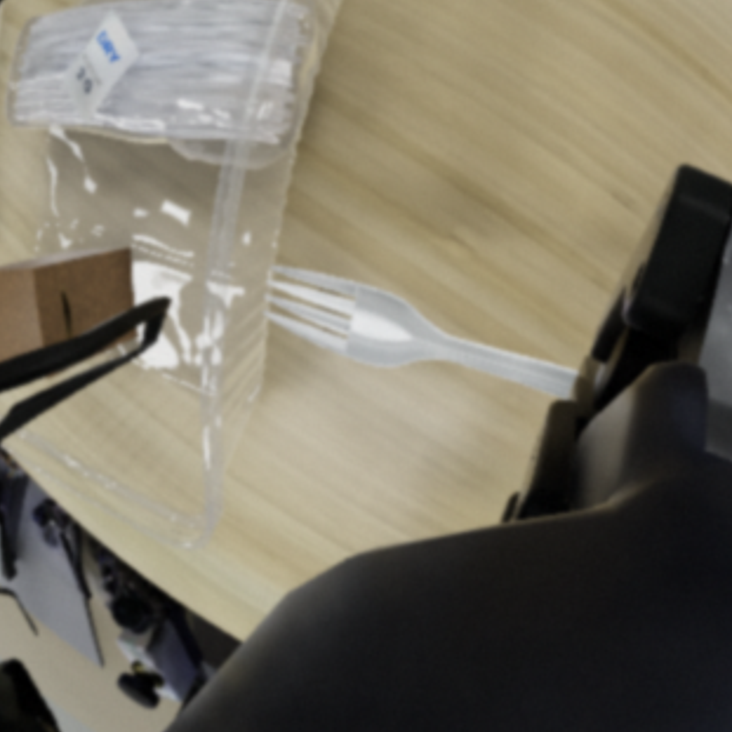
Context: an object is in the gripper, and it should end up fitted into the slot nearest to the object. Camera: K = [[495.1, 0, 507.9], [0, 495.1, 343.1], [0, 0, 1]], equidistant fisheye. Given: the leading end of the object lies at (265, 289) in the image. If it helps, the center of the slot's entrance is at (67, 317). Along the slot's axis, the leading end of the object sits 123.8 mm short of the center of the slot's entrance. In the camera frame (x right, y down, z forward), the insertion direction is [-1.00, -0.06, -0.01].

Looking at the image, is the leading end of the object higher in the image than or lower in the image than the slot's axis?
higher
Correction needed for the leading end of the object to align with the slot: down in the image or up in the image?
down
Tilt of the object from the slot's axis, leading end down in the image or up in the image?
up
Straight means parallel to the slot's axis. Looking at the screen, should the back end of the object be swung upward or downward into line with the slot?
upward
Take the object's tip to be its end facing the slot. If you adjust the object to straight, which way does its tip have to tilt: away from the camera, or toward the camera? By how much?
Toward the camera, 2 degrees
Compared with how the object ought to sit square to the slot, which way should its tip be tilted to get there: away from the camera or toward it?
Toward it
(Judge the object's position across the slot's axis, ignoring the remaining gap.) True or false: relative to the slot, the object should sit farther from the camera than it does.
True
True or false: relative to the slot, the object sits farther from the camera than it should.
False
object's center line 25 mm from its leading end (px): (324, 309)
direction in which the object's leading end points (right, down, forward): [-0.95, -0.31, 0.00]
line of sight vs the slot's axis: 40°
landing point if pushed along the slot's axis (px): (54, 286)
